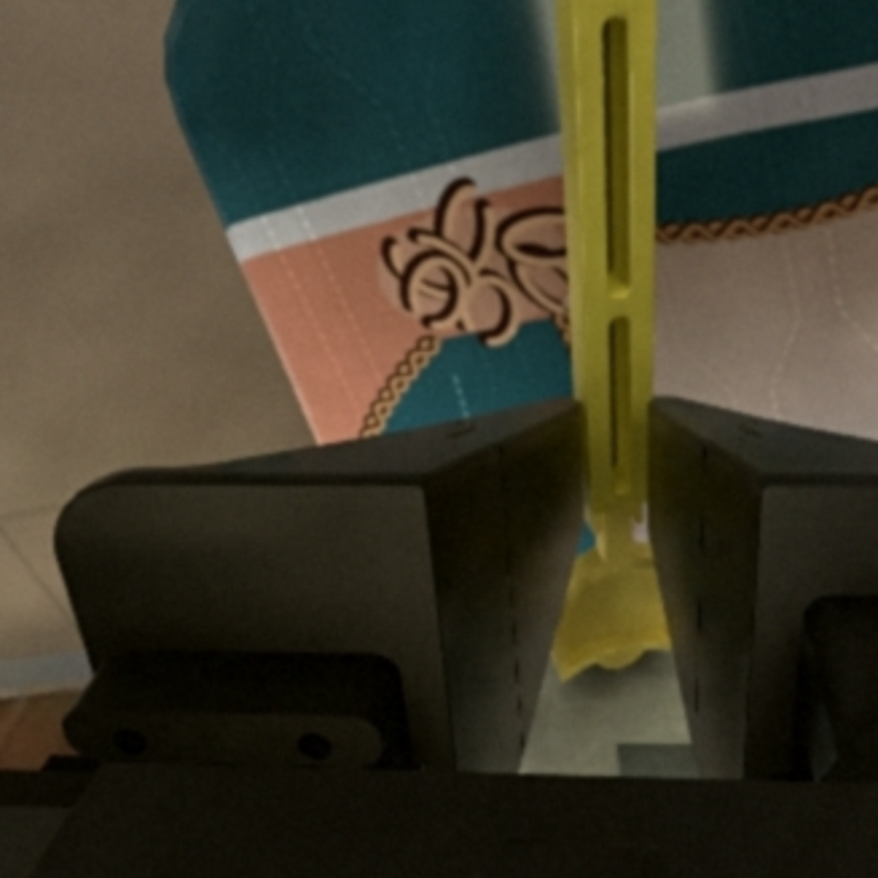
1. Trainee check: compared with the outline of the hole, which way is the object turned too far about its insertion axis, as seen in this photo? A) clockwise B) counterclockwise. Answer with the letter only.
B
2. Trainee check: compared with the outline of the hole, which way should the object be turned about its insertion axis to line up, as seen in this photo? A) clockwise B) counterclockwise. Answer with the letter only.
A
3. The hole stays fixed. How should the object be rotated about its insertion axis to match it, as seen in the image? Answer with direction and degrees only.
clockwise 23 degrees
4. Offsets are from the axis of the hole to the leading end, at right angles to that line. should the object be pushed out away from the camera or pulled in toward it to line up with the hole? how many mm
pulled in toward the camera, 15.4 mm
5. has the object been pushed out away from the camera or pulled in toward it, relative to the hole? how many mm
pushed out away from the camera, 15.4 mm
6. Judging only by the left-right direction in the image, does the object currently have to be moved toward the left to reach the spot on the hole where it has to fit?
No
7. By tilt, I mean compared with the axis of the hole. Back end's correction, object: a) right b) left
b
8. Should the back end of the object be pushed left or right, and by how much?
Left, 4°
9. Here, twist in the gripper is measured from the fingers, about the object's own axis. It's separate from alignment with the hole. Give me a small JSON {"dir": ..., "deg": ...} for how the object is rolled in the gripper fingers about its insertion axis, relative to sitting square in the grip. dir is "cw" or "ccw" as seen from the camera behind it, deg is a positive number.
{"dir": "ccw", "deg": 21}
